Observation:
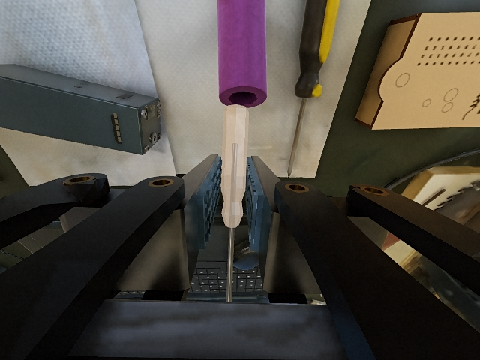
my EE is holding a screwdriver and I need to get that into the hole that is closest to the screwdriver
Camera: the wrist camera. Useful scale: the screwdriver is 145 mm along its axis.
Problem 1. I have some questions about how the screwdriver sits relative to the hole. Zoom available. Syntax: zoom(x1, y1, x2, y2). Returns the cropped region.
zoom(150, 80, 300, 230)
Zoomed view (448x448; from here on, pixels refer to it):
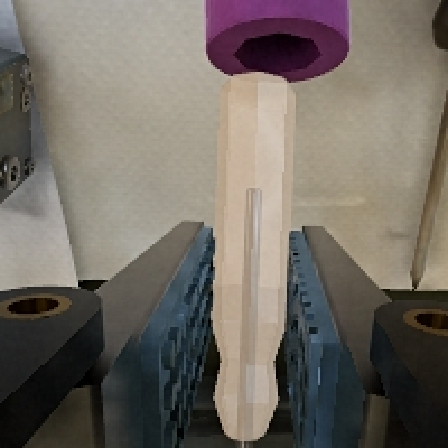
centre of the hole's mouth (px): (277, 54)
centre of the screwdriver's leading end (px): (258, 85)
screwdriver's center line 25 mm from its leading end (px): (253, 203)
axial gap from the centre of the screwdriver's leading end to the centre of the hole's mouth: 5 mm
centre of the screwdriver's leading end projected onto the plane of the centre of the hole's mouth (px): (257, 60)
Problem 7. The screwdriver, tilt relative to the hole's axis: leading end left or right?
right
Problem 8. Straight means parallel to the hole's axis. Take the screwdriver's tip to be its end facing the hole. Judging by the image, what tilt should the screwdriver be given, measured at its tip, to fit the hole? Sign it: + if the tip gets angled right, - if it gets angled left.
-3°
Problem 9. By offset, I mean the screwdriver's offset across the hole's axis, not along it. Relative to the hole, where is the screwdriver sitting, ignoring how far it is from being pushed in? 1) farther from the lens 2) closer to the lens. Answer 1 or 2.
1
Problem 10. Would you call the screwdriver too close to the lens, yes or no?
No
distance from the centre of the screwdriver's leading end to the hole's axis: 5 mm
